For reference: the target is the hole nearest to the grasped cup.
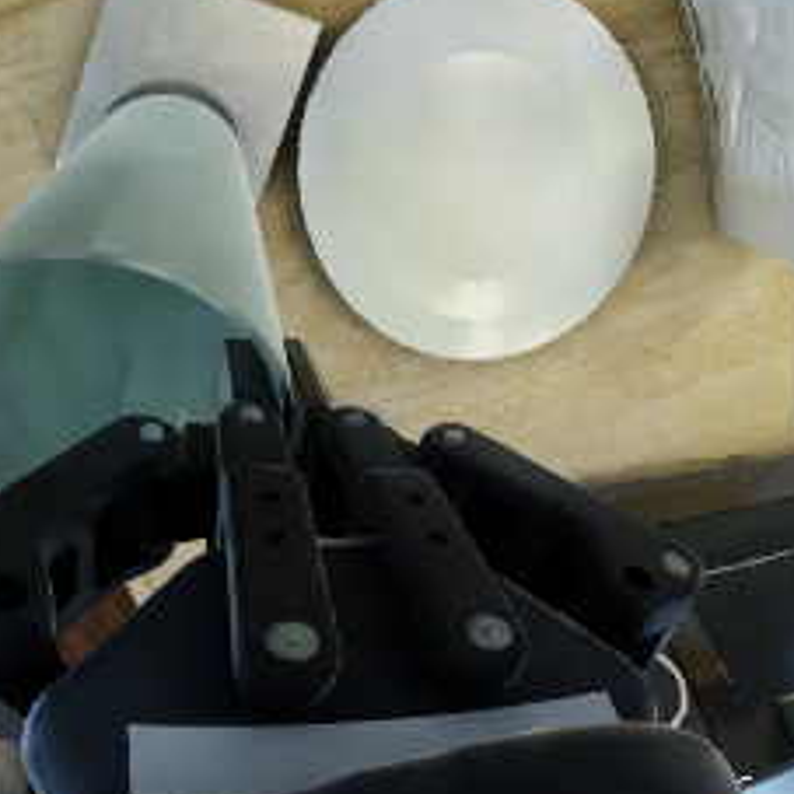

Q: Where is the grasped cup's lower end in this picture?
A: [167, 163]

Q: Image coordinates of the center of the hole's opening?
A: [167, 153]

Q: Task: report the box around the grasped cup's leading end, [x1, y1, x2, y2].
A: [94, 93, 243, 228]

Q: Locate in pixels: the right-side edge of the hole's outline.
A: [242, 155]

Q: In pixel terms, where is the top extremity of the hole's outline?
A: [168, 79]

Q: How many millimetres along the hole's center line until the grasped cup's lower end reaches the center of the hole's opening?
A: Hard to tell when looking along the axis: about 0 to 24 mm. A look from the side would settle it.

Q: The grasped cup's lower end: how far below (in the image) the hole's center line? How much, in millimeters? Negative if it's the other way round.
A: 1.4

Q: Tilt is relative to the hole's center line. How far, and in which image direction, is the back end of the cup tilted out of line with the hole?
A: 5° to the left

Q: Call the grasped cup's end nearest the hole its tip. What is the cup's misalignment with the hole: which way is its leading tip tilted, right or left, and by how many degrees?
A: Right, 5 degrees

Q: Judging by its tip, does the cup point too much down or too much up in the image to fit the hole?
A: up

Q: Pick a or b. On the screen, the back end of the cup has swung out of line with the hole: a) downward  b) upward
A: a
